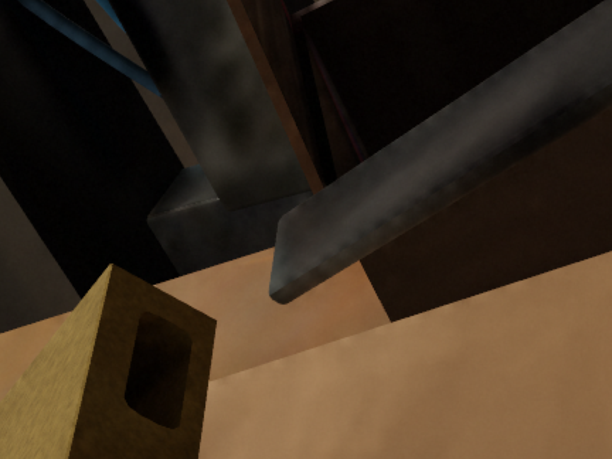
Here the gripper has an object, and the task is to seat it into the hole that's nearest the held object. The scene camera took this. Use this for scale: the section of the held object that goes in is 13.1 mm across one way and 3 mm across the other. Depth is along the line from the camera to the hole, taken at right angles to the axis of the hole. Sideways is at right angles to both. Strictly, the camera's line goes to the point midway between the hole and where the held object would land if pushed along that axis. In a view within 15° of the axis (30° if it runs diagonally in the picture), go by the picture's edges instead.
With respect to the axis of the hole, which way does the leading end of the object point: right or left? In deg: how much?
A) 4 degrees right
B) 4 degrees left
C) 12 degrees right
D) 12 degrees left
D
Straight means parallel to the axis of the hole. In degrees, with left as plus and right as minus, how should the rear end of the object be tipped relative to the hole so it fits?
+12°
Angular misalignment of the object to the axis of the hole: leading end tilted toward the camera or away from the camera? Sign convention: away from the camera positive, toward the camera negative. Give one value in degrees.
6
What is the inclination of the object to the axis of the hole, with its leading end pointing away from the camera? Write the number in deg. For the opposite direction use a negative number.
6
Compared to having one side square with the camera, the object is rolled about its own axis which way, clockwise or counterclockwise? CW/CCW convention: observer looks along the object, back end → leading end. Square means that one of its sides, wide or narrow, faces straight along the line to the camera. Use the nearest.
counterclockwise
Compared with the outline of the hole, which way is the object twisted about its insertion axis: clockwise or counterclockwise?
It's twisted counterclockwise.
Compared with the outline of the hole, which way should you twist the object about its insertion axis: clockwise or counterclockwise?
Twist it clockwise.
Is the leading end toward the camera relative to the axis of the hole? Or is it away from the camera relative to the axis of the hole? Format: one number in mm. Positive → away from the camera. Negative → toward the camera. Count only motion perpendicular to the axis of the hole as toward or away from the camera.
10.4
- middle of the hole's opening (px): (159, 368)
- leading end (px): (279, 262)
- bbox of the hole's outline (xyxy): [124, 311, 192, 429]
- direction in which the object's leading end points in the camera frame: [-0.61, 0.42, 0.67]
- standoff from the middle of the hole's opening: 16.1 mm
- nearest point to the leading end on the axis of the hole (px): (232, 286)
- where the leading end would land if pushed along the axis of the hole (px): (207, 341)
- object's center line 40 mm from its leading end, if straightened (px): (497, 21)
